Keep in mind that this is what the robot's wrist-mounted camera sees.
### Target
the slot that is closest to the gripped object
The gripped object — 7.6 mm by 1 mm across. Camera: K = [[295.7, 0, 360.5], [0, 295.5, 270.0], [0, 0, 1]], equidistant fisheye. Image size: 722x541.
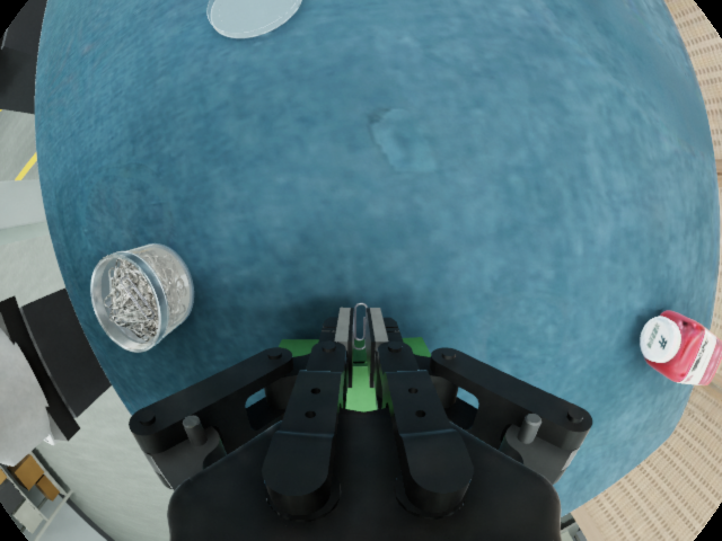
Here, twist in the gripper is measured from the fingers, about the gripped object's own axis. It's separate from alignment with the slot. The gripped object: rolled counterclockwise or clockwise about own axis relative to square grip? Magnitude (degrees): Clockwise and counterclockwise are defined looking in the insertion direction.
Hard to tell from this view: probably between 26° clockwise and 10° counterclockwise. I'd look again from closer, or from another side.
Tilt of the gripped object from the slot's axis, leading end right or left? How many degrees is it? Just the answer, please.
left, 1°
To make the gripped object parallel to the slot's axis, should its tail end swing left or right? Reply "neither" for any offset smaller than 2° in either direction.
neither
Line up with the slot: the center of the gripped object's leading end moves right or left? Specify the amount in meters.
right, 0.0009 m
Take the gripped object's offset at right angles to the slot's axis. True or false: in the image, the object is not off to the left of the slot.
False
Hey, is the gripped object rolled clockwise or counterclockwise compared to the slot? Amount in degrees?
Can't tell exactly from this view: somewhere between 17° clockwise and 19° counterclockwise. A closer look or another angle would help.
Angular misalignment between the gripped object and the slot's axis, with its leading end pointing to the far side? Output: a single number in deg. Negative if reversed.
11
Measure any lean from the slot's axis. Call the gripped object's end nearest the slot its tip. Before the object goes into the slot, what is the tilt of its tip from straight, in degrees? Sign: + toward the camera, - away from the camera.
-11°
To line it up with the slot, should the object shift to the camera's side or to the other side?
the camera's side
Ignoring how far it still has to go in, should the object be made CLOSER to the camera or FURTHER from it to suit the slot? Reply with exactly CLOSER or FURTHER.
CLOSER
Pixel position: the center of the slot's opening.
(361, 362)
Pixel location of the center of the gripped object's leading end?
(359, 349)
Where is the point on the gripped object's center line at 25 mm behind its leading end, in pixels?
(360, 309)
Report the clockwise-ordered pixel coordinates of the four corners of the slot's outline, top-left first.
(352, 361), (369, 361), (369, 363), (352, 363)
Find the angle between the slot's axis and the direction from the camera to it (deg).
59°
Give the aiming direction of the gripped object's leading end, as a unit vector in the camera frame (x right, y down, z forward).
[-0.02, 0.91, 0.41]
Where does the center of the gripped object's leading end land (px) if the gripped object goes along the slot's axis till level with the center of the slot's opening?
(359, 357)
